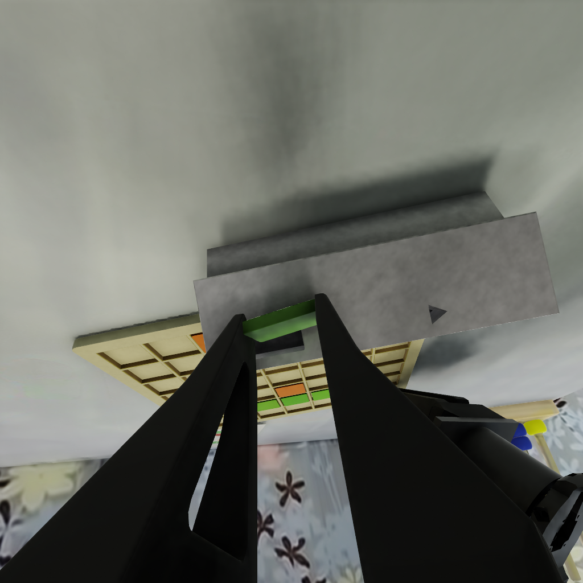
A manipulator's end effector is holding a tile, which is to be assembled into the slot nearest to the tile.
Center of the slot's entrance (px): (264, 346)
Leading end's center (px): (291, 327)
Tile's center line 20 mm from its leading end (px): (281, 318)
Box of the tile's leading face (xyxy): [257, 312, 324, 342]
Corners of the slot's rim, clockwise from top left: (224, 342), (300, 327), (305, 349), (228, 364)
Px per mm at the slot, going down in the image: 2.7
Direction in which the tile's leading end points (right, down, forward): [0.14, 0.24, 0.96]

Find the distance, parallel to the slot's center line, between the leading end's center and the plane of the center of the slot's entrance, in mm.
Unclear when looking along the axis: probably 0 to 14 mm. A side view would settle it.
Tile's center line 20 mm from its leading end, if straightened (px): (287, 332)
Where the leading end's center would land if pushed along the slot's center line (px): (291, 327)

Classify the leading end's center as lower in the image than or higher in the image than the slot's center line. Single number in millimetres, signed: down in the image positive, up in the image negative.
-7.1

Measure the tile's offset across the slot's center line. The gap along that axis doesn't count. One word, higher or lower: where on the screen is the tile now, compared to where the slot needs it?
higher

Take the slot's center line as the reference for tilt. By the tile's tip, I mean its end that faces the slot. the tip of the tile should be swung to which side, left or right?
left

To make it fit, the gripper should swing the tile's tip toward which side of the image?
Left

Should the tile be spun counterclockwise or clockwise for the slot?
Clockwise

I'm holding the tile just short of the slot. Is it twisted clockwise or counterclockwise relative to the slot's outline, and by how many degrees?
Counterclockwise, 6.5 degrees.

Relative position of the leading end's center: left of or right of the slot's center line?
Right

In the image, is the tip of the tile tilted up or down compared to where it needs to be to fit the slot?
down

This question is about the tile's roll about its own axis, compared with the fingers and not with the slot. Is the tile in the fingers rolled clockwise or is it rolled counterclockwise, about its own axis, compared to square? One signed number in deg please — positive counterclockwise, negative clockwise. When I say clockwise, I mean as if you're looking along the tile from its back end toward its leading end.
9.3
